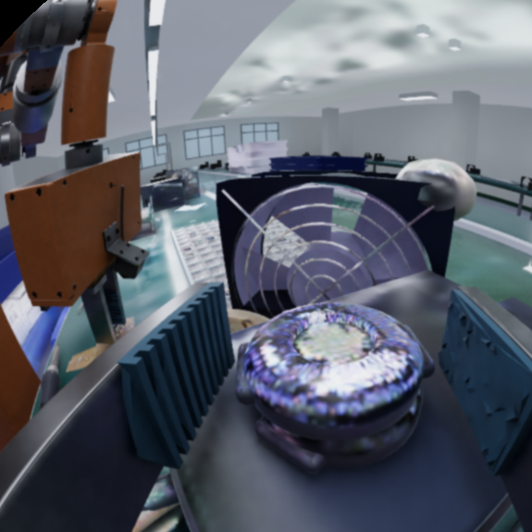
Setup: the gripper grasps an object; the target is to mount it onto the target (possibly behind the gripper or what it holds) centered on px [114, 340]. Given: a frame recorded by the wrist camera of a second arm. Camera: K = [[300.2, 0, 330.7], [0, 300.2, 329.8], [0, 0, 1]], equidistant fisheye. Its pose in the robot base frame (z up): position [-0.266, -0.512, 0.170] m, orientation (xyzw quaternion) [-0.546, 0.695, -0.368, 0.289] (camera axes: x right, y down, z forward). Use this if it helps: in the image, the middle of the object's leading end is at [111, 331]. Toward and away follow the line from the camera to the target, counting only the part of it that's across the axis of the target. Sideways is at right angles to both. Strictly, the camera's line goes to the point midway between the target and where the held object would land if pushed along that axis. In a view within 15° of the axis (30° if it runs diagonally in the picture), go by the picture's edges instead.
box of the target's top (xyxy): [93, 323, 134, 358]
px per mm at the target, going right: 0.9
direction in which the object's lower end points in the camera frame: [-0.07, 0.79, 0.61]
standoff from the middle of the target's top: 10.0 mm
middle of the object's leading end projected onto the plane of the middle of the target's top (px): [114, 338]
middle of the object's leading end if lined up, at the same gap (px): [111, 332]
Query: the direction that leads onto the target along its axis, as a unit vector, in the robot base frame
[0.00, 0.00, -1.00]
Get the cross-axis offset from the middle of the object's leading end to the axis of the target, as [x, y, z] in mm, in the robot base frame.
[-2.3, -0.6, 0.0]
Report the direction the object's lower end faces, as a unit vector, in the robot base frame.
[0.08, 0.05, -1.00]
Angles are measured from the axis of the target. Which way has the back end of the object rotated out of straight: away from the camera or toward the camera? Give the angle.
Toward the camera, 5°
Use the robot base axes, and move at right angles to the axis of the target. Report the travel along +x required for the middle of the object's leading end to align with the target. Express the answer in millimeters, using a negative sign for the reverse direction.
-2.3
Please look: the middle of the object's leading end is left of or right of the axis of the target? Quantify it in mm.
0.8 mm right
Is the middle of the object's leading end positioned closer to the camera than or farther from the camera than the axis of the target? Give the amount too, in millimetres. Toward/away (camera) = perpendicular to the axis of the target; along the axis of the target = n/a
Unclear from this view: somewhere between 5.0 mm closer and 5.0 mm farther. I'd look again from closer, or from another side.
